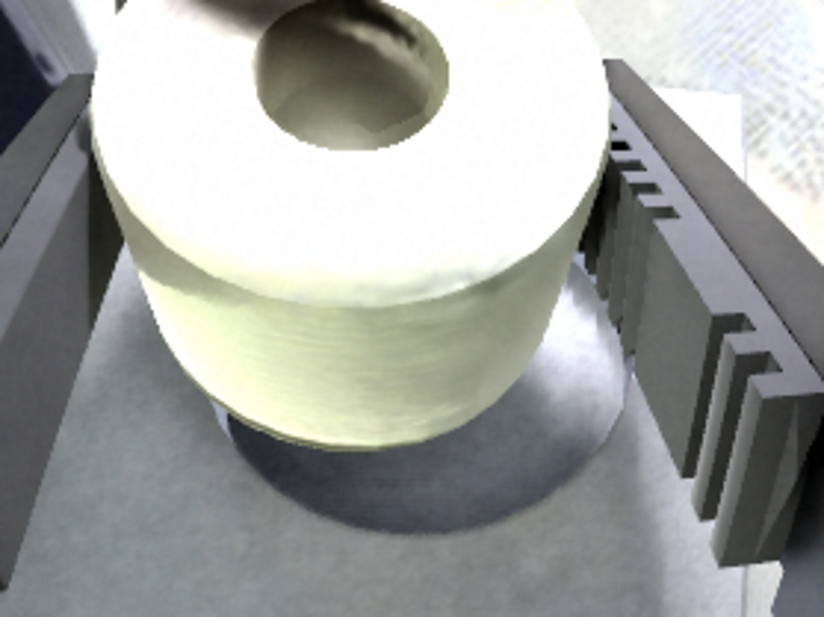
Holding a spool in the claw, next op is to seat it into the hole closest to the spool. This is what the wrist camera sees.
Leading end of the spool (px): x=353, y=259
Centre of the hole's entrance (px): x=416, y=322
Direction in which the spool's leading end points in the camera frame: [-0.01, 0.53, 0.85]
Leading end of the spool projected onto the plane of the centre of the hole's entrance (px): x=359, y=287

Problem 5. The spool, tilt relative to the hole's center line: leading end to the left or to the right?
Left

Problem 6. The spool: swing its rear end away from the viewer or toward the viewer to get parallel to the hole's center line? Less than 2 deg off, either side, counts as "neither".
Away

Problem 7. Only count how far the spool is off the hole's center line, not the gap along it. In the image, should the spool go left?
No

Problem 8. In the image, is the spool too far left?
Yes

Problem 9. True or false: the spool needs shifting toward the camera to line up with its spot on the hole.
True

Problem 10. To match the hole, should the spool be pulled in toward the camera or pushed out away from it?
Pulled in
